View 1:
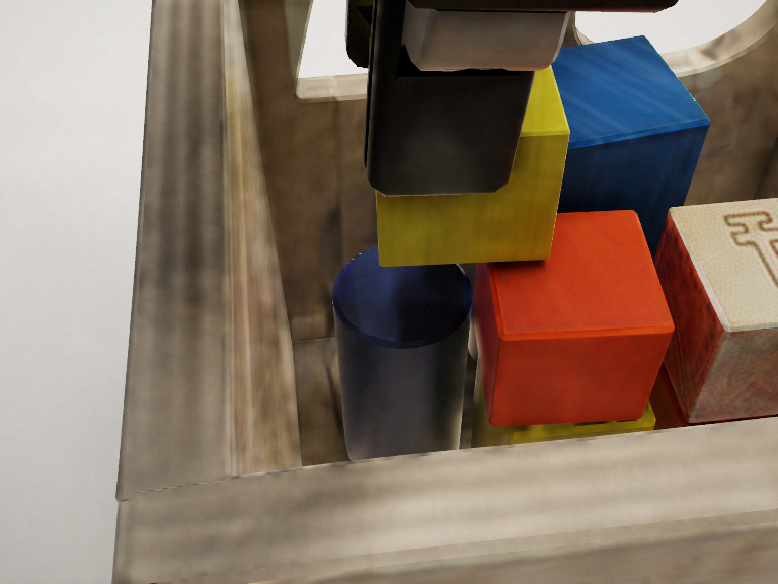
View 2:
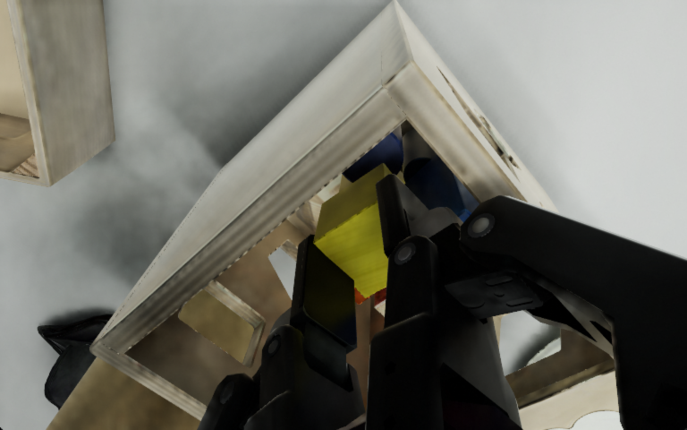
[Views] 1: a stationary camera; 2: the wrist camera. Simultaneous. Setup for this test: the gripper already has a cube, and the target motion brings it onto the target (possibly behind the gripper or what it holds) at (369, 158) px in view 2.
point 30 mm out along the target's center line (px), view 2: (367, 191)
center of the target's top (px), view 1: (402, 289)
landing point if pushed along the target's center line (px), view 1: (450, 303)

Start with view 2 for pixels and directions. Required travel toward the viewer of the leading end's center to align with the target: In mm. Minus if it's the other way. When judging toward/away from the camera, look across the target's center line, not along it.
10.1

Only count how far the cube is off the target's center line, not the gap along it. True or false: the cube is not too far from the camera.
False

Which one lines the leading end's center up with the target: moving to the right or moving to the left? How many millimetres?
left, 2.8 mm
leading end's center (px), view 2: (374, 211)
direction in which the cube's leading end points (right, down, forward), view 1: [0.03, 0.68, 0.74]

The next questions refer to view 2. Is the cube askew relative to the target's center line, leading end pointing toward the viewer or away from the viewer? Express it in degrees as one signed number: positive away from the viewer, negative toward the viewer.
2

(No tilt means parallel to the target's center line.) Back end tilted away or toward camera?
toward
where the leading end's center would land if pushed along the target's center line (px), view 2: (375, 179)
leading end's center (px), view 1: (456, 207)

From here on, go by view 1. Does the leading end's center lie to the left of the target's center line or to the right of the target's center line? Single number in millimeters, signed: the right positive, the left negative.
10.0

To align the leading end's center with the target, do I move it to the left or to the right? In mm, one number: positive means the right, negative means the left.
-10.0
